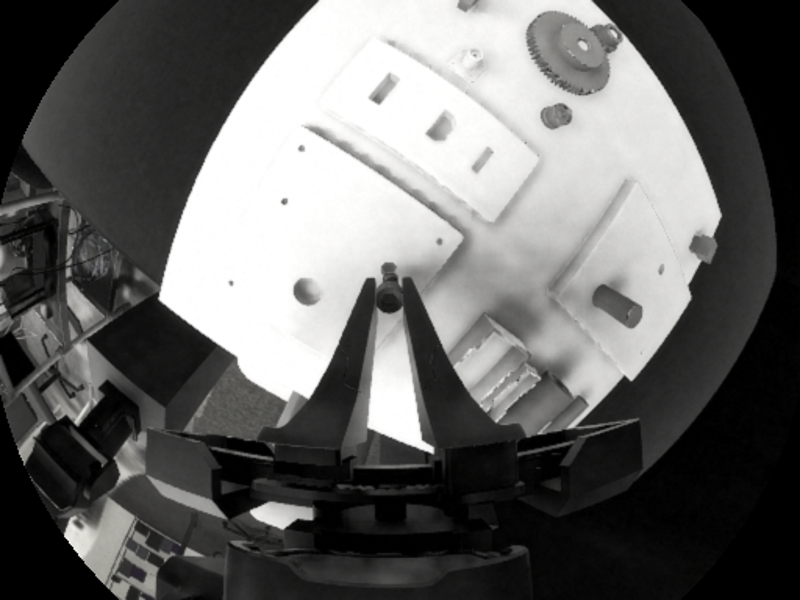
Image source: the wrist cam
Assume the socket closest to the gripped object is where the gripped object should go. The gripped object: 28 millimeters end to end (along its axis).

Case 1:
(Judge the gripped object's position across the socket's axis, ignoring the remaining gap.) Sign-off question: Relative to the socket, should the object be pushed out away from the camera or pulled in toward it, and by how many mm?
In toward the camera, 3 mm
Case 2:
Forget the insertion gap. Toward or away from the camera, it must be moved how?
Toward the camera
